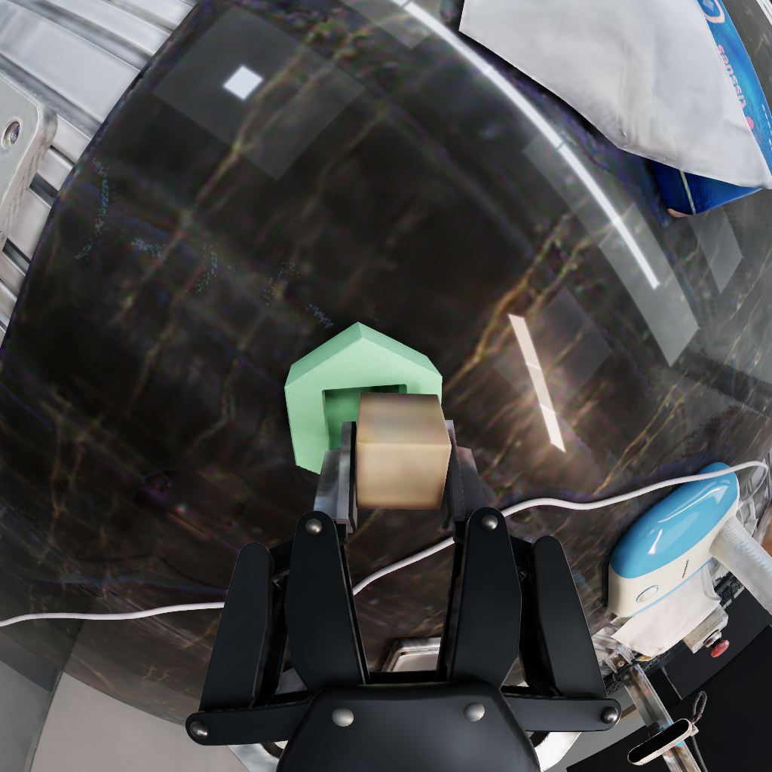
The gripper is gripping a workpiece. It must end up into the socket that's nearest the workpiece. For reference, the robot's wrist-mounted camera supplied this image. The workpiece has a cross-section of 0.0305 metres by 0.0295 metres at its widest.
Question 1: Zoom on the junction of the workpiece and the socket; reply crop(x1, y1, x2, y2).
crop(280, 270, 540, 530)
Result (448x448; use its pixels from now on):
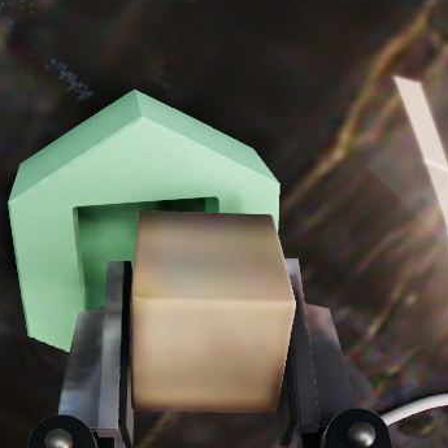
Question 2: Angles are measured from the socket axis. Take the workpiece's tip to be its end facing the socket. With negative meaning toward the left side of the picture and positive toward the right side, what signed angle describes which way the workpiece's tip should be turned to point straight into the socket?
-8°
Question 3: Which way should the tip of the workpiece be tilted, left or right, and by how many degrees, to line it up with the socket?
Left, 8 degrees
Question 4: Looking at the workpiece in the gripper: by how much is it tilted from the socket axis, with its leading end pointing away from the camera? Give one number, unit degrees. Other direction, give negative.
-4
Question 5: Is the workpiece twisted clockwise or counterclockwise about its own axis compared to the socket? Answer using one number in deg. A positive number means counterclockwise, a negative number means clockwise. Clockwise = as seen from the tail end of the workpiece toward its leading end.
-3
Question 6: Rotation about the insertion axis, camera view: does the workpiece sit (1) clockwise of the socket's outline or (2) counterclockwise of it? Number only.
1
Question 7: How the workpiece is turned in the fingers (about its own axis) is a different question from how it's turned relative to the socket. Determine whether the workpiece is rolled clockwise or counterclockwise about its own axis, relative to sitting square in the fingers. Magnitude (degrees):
3 degrees clockwise
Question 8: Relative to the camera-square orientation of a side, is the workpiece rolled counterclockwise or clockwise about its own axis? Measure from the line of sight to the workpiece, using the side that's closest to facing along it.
clockwise
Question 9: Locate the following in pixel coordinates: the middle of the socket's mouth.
(149, 265)
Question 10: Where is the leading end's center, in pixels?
(202, 265)
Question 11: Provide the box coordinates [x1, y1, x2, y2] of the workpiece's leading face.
[137, 208, 273, 315]
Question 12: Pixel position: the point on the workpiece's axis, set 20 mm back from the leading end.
(206, 317)
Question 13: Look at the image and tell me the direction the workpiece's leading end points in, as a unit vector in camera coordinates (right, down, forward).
[-0.01, -0.47, 0.88]
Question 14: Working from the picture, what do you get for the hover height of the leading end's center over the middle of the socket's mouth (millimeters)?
3
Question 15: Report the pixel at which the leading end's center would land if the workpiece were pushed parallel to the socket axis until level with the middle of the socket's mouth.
(200, 259)
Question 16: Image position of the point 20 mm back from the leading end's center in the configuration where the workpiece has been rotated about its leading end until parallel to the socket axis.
(217, 309)
